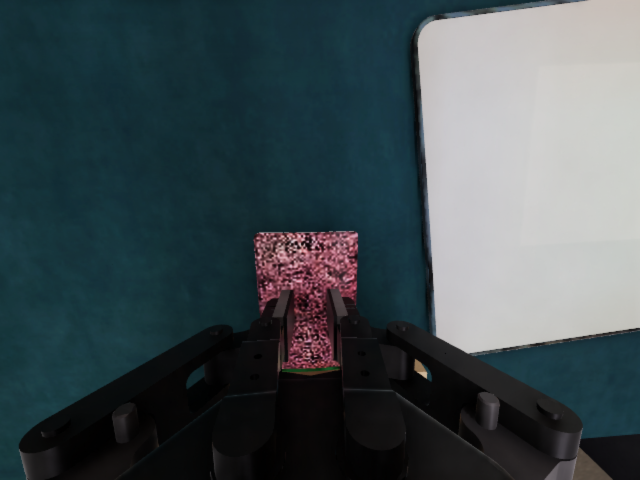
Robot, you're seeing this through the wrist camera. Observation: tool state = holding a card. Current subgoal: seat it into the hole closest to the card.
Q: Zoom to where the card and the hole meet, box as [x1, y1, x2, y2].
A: [190, 240, 410, 460]
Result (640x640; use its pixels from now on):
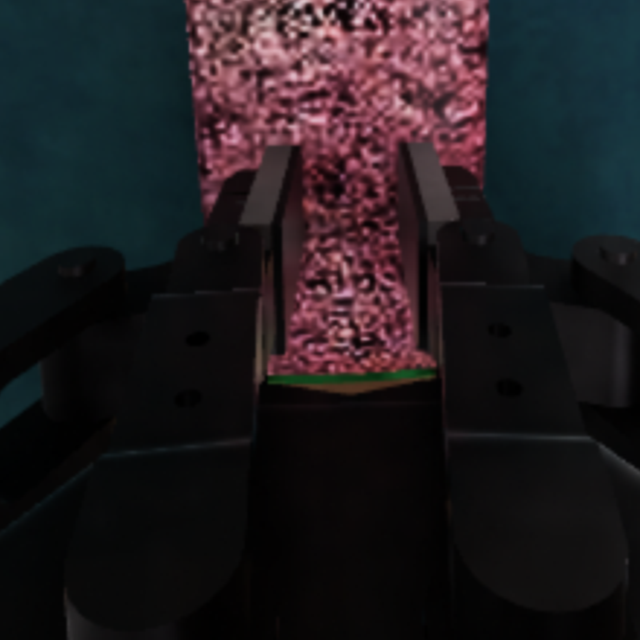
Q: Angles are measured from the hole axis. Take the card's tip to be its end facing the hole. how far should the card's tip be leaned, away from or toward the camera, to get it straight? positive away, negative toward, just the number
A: -4°
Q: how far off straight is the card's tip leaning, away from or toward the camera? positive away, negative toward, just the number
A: +4°
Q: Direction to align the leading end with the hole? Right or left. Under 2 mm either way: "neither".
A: neither
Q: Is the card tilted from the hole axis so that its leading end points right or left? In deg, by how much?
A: 0°
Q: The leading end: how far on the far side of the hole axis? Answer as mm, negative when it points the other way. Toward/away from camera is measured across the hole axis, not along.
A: 0.6
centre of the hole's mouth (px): (344,375)
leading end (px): (347,370)
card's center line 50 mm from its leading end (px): (342,160)
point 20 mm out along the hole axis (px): (342,291)
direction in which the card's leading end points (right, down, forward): [0.01, 0.96, 0.27]
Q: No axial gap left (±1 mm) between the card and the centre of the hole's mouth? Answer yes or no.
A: yes
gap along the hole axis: 0.7 mm
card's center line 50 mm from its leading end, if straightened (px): (342,153)
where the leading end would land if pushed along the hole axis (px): (347,373)
